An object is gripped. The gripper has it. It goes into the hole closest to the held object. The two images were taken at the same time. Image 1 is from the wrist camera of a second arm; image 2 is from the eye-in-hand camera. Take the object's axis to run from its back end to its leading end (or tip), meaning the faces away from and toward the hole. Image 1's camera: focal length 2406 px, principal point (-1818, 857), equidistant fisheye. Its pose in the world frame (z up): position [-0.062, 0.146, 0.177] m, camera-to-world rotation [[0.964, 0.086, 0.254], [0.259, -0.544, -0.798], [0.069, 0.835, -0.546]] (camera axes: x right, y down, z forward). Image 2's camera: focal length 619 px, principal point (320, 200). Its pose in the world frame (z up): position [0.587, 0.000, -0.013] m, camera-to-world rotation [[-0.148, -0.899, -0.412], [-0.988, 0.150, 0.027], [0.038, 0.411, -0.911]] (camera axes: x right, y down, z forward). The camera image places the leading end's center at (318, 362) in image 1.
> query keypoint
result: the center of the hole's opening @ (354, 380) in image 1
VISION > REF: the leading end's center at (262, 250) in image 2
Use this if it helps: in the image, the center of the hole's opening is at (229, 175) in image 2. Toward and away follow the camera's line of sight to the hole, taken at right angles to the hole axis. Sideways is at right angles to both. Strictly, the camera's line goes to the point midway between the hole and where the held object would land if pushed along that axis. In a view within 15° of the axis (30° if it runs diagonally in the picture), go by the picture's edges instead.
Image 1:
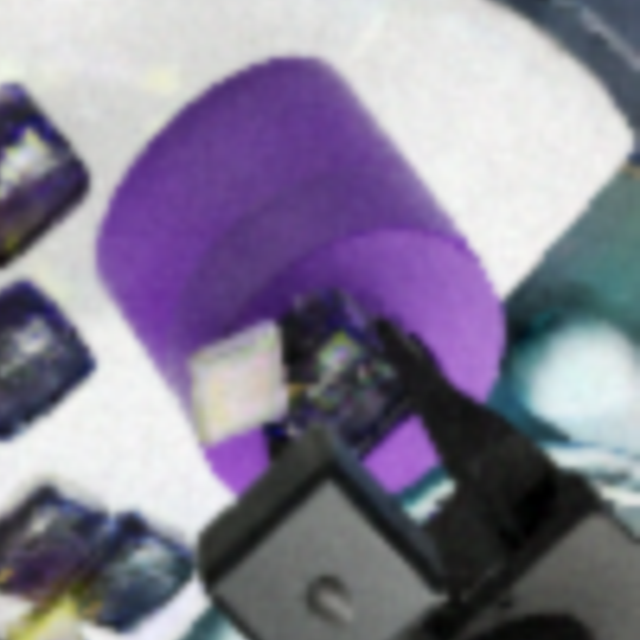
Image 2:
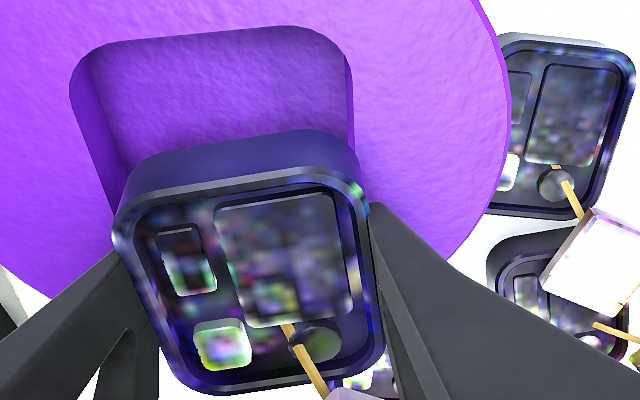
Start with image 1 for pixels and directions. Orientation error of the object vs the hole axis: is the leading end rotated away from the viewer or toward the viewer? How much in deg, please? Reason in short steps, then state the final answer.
If it were straight, the object would be seen about 48° from end-on
It's seen about 53° from end-on
Its back end leans 53 - 48 = 5° away from the viewer, so its leading end points toward the viewer
So: Toward, 5 degrees
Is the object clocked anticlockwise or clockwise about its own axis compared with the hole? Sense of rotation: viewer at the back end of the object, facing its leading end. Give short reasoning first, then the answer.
Across its leading end, its midline runs from (268, 414) to (368, 310)
Matched to the hole, that would run from (265, 411) to (371, 312)
So it's rolled about 4° anticlockwise
So: Anticlockwise
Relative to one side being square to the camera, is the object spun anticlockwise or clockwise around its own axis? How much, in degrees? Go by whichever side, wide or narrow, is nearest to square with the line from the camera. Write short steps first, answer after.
Across its leading end, its midline runs from (268, 414) to (368, 310)
Square to the camera, that would run from (259, 405) to (376, 319)
So it's rolled about 15° anticlockwise
So: Anticlockwise, 15 degrees
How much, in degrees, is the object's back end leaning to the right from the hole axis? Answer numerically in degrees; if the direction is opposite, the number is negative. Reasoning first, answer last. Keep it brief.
Leading end at (318, 362)
20 mm back along its center line: (351, 419)
If it were straight, that would be at (348, 416)
The difference has a component of 1.7 px to the right
At about 3.7 px/mm, that's 1.7 / 3.7 = 0.5 mm
Its back end leans asin(0.5 / 20) = 1° that way, so its leading end points to the left
So: 1
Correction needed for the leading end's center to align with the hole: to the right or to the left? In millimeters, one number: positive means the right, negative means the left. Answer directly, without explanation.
6.4
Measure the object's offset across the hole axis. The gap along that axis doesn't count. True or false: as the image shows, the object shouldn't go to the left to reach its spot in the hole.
True
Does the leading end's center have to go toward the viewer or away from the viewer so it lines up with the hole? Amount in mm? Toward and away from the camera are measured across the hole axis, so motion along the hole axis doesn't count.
Away, 15.7 mm
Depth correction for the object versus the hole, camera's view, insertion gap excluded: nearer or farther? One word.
farther
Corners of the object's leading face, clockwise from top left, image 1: (320, 271), (414, 347), (315, 447), (218, 379)
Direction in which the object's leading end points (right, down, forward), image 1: [0.13, -0.80, 0.59]
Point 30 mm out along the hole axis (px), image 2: (222, 316)
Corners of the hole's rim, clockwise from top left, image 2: (48, 47), (350, 18), (359, 266), (142, 289)
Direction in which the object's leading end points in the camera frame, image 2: [-0.07, -0.58, 0.81]
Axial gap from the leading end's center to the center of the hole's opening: 2.1 mm
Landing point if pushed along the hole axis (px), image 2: (261, 242)
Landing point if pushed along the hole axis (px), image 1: (315, 357)
